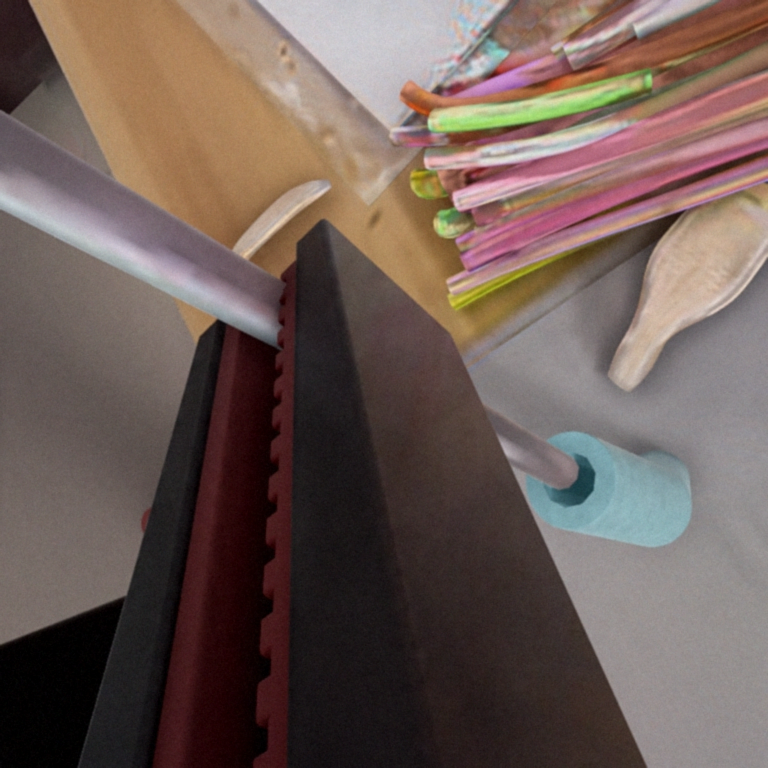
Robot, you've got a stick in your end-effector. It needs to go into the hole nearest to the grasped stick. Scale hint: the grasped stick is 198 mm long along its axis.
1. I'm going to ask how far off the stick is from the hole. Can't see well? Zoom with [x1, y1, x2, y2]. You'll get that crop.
[390, 340, 670, 620]
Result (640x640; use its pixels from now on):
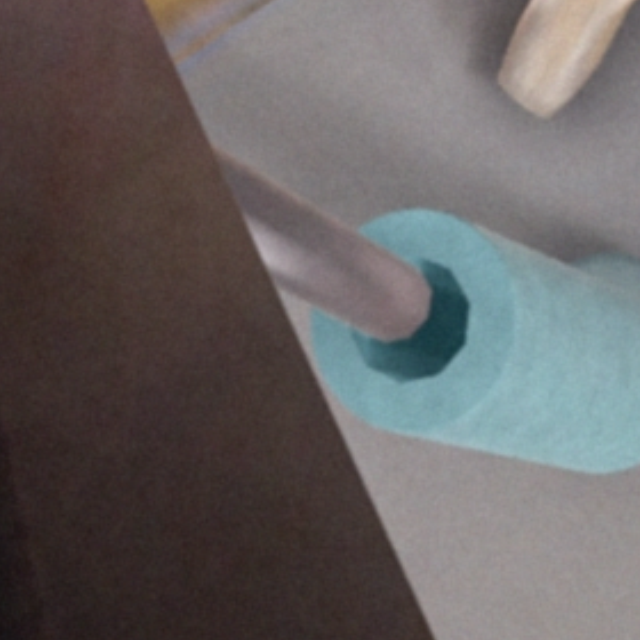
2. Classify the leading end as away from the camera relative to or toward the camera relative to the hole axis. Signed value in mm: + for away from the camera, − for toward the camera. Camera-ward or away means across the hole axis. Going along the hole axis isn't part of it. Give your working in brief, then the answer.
Leading end at (391, 301), hole at (408, 318)
Gap along the axis ≈ 11.1 mm
Pushed straight in, it lands at (451, 321)
Its miss has a component of 41.9 px toward the camera
Scale that way ≈ 10.39 px/mm
Offset = 41.9 / 10.39 = 4.0 mm
=> -4.0
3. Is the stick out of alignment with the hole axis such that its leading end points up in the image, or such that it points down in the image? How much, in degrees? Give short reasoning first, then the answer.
Leading end at (391, 301)
20 mm back along its center line: (278, 238)
If it were straight, that would be at (264, 258)
The difference has a component of 23.6 px up in the image
At about 13.44 px/mm, that's 23.6 / 13.44 = 1.8 mm
Its rear end leans asin(1.8 / 20) = 5° that way, so its leading end points down in the image
=> Down, 5 degrees
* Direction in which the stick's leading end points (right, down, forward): [0.61, 0.33, 0.72]
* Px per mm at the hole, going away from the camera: 10.2
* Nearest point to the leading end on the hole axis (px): (347, 298)
